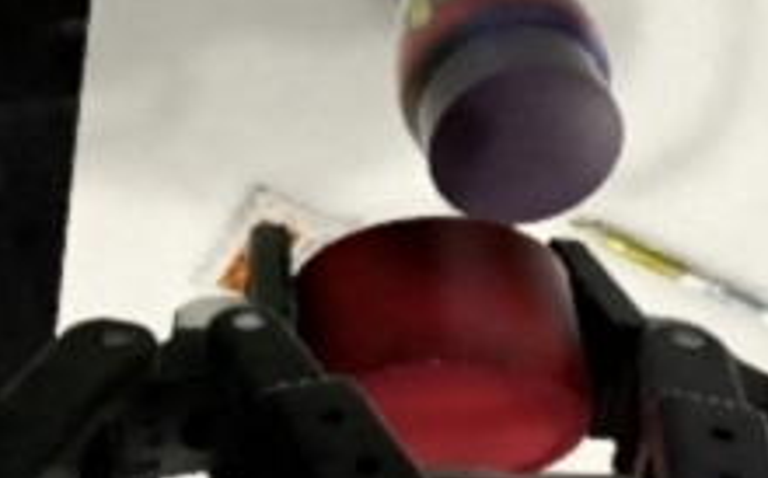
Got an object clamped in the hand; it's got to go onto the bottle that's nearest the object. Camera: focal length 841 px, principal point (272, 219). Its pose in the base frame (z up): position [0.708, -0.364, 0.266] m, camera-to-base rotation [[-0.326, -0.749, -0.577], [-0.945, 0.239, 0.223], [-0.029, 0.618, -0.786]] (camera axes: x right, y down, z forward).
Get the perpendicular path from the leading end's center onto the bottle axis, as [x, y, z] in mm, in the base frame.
[-1.0, -26.8, 0.0]
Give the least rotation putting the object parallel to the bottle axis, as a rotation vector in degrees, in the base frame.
[5, 11, 0]
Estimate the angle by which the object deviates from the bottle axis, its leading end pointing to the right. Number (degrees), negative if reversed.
5
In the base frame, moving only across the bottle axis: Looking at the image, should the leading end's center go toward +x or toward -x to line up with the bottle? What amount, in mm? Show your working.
Move to the right ≈ 26.8 mm, along [0.01, -1.00, 0.00]
Move further from the camera ≈ 1.3 mm, along [-1.00, -0.01, 0.00]
x: 26.8 × 0.01 + 1.3 × -1.0 = -1.0 mm
Final answer: 1.0 mm -x
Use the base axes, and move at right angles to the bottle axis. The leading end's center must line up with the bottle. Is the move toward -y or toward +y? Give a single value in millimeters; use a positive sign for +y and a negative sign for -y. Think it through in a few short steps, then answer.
Move to the right ≈ 26.8 mm, along [0.01, -1.00, 0.00]
Move further from the camera ≈ 1.3 mm, along [-1.00, -0.01, 0.00]
y: 26.8 × -1.0 + 1.3 × -0.01 = -26.8 mm
Final answer: -26.8
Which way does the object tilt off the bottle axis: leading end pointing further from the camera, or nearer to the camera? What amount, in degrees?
11 degrees nearer
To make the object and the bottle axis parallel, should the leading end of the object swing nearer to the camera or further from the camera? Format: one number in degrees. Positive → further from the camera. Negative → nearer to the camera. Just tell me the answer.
11
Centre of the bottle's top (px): (524, 151)
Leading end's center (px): (423, 301)
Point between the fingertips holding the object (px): (412, 268)
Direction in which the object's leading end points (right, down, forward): [0.05, -0.77, 0.64]
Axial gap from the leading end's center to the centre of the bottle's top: 39.7 mm
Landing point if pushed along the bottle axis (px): (403, 179)
